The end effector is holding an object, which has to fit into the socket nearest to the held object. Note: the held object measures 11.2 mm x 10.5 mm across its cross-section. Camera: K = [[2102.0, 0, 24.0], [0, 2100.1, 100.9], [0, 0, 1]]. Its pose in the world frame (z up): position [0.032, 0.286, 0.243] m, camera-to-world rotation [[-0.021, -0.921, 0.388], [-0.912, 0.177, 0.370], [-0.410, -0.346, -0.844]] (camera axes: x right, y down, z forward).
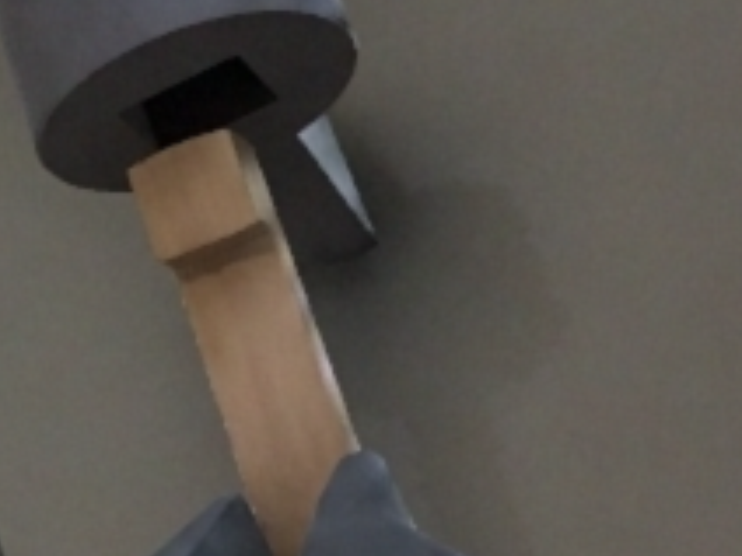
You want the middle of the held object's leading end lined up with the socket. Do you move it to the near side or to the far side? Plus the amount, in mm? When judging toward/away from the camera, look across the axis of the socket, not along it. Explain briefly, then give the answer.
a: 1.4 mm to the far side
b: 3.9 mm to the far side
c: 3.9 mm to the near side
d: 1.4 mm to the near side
Leading end at (186, 147), socket at (199, 106)
Gap along the axis ≈ 2.0 mm
Pushed straight in, it lands at (180, 131)
Its miss has a component of 16.9 px to the far side
Scale that way ≈ 4.36 px/mm
Offset = 16.9 / 4.36 = 3.9 mm
So: c
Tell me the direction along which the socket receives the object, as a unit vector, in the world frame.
[0.96, 0.28, 0.00]
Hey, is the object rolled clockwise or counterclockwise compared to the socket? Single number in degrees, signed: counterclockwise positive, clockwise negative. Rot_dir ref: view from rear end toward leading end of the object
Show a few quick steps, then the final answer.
Across its leading end, its midline runs from (137, 168) to (236, 127)
Matched to the socket, that would run from (137, 168) to (236, 126)
So it's rolled about 1° clockwise
So: -1
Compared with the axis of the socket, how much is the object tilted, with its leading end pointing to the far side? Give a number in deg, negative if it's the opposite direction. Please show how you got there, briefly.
If it were straight, the object would be seen about 64° from end-on
It's seen about 72° from end-on
Its rear end leans 72 - 64 = 8° to the far side, so its leading end points to the near side
So: -8
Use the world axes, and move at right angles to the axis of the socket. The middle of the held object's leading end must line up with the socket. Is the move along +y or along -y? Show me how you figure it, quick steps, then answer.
Move right ≈ 2.6 mm, along [0.27, -0.94, -0.21]
Move to the far side ≈ -3.9 mm, along [-0.06, 0.20, -0.98]
y: 2.6 × -0.94 + -3.9 × 0.2 = -3.2 mm
So: -y
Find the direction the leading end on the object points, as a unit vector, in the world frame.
[0.97, 0.23, 0.12]
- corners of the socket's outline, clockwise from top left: (115, 113), (238, 54), (279, 99), (162, 155)
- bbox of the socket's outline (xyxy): [115, 54, 279, 155]
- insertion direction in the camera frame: [-0.27, -0.84, 0.48]
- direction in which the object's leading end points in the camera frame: [-0.28, -0.89, 0.36]
